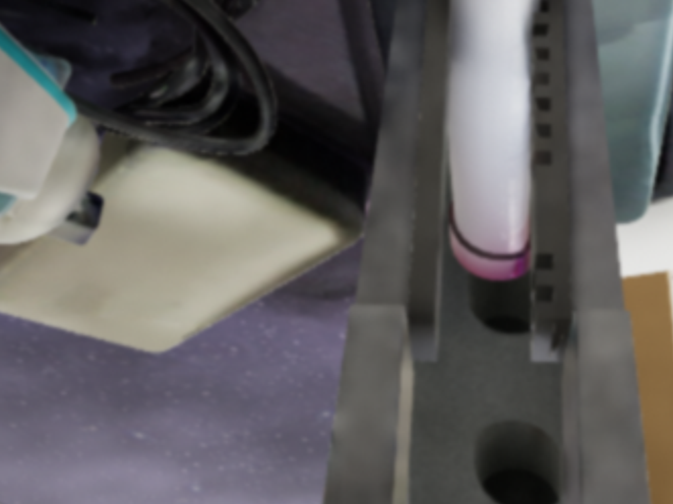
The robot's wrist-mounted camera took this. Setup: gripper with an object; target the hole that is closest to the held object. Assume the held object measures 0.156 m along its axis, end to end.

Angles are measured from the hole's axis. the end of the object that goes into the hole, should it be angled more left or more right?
right
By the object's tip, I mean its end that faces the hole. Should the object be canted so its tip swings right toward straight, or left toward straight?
Right
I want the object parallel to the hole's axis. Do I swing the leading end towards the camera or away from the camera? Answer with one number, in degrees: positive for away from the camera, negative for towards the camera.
1
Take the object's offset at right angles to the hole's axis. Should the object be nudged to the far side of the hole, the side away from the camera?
Yes
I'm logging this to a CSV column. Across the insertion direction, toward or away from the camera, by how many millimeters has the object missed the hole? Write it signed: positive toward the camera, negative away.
1
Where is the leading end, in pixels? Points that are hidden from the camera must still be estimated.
(491, 245)
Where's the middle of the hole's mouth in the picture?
(506, 296)
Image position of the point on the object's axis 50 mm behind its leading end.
(498, 38)
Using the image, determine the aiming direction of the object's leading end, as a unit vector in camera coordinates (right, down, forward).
[0.00, 0.63, 0.77]
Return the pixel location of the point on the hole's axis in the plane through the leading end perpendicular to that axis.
(503, 238)
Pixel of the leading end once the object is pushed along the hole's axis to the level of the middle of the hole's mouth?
(495, 303)
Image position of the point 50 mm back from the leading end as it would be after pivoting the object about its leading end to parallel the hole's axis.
(476, 43)
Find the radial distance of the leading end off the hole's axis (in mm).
3 mm
